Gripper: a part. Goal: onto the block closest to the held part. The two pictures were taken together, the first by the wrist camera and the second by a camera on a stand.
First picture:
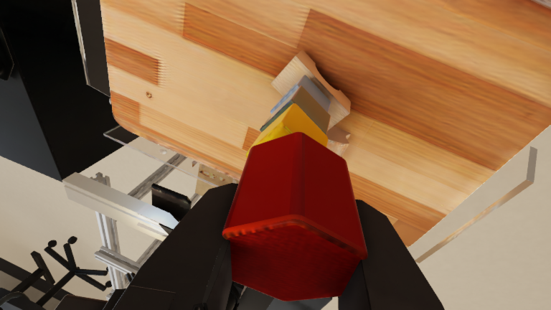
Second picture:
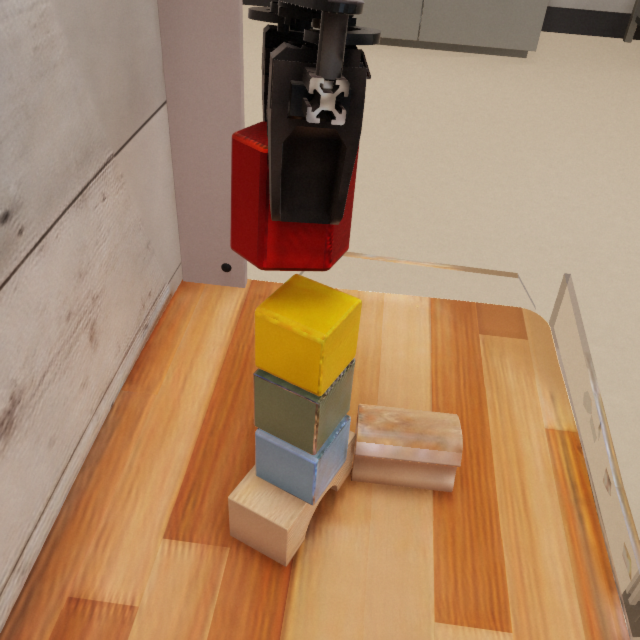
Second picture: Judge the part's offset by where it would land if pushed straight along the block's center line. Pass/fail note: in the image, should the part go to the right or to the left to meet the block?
To the right
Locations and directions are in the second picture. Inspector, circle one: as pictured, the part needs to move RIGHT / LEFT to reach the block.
Right
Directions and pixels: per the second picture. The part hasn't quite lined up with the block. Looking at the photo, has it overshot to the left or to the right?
It has overshot to the left.
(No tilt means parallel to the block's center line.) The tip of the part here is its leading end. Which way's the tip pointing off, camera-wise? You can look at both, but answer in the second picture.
Toward the camera.
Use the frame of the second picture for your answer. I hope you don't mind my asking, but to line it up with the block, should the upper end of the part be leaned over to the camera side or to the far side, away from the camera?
Camera side
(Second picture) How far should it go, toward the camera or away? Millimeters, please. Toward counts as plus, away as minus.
+8.2 mm
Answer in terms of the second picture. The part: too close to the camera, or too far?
Too far
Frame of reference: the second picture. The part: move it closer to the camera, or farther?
Closer
